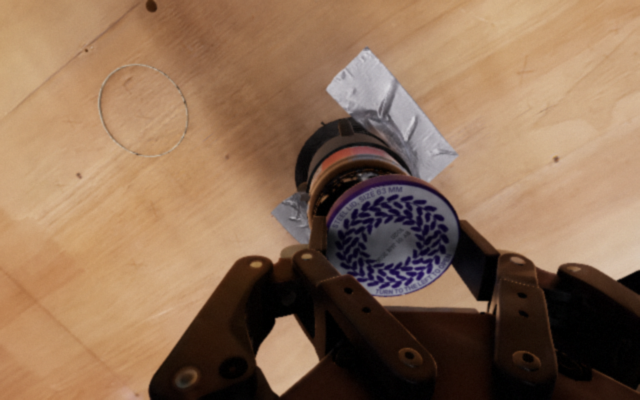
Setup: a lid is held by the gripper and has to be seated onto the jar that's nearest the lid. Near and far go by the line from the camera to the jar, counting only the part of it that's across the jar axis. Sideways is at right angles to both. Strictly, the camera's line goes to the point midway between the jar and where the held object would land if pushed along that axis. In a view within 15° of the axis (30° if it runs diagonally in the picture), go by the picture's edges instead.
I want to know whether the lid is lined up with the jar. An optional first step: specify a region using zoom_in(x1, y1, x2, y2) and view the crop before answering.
zoom_in(250, 60, 500, 310)
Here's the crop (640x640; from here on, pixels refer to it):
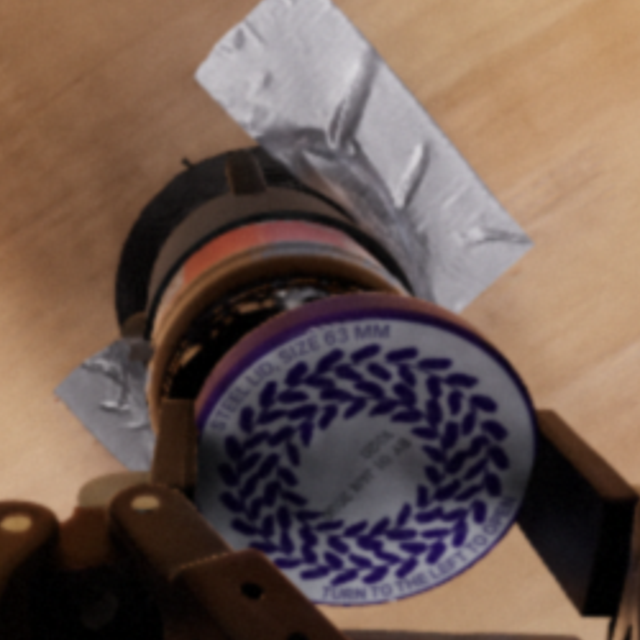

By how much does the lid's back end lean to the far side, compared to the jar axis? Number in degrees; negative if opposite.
9
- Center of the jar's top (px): (307, 438)
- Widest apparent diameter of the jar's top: 291 px
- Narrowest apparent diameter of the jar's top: 265 px
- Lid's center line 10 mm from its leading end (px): (362, 474)
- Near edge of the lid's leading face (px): (298, 303)
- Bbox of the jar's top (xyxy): [163, 296, 454, 566]
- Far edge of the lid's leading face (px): (398, 566)
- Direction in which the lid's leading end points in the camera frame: [0.01, -0.44, 0.90]
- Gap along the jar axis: 5.3 mm
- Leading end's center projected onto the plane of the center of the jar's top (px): (348, 435)
